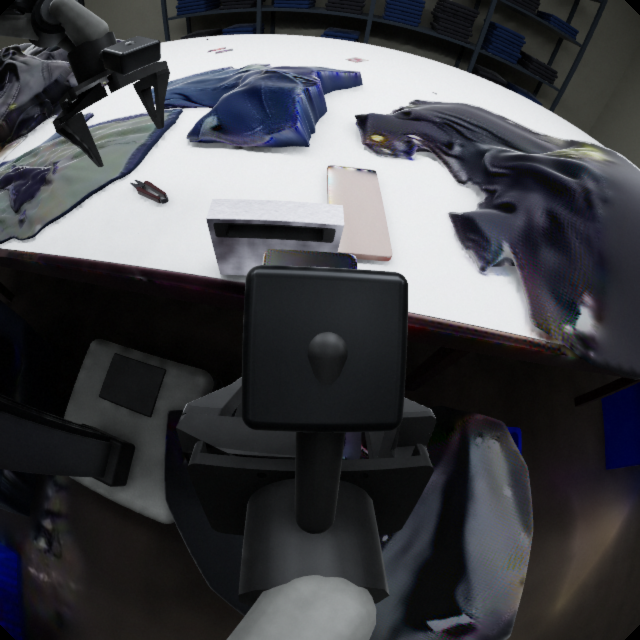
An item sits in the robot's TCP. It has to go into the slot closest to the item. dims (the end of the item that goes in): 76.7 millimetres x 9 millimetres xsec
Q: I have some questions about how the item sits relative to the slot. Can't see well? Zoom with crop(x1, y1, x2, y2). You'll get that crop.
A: crop(180, 100, 460, 380)
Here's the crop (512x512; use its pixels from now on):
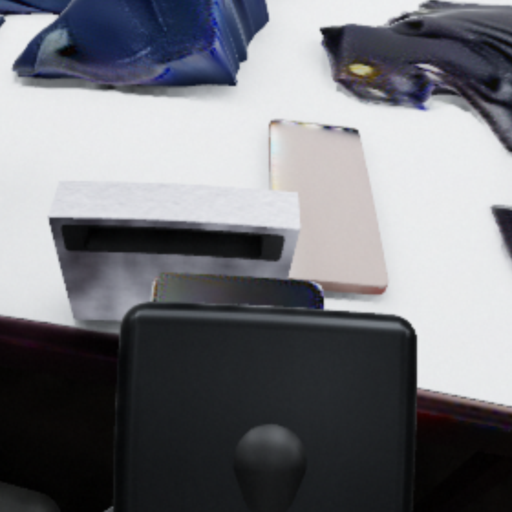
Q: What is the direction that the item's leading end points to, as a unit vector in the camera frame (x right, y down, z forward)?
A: [0.02, -0.94, 0.34]
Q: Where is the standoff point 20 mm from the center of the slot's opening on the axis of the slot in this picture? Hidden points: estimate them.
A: (167, 275)
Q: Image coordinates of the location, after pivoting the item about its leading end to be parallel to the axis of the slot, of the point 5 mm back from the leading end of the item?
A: (238, 288)
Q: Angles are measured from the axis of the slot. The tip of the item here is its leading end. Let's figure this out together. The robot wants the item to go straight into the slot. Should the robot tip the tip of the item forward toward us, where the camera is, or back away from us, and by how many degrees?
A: Back away from us, 7 degrees.
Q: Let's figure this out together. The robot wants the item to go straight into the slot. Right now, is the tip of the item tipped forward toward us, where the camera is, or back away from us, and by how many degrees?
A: Forward toward us, 7 degrees.
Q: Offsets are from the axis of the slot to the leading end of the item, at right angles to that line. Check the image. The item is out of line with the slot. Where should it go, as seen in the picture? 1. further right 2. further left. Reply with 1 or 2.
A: 2
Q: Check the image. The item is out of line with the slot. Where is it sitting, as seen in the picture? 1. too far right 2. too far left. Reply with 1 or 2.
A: 1
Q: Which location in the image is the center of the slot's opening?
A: (171, 241)
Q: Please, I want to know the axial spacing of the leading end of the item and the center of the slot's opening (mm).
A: 12.6
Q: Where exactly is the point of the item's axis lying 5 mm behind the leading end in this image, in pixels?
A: (238, 289)
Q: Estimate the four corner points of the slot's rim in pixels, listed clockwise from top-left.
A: (80, 227), (264, 236), (260, 257), (84, 249)
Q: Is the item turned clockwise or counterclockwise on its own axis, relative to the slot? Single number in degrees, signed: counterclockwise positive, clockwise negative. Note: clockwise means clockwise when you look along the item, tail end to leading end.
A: +1
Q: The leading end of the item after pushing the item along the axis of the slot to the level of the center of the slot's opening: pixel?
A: (239, 259)
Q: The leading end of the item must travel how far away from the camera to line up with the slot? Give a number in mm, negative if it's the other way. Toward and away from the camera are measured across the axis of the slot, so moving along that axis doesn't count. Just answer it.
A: -9.3
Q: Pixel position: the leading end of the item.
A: (238, 280)
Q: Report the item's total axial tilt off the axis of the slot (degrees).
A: 7
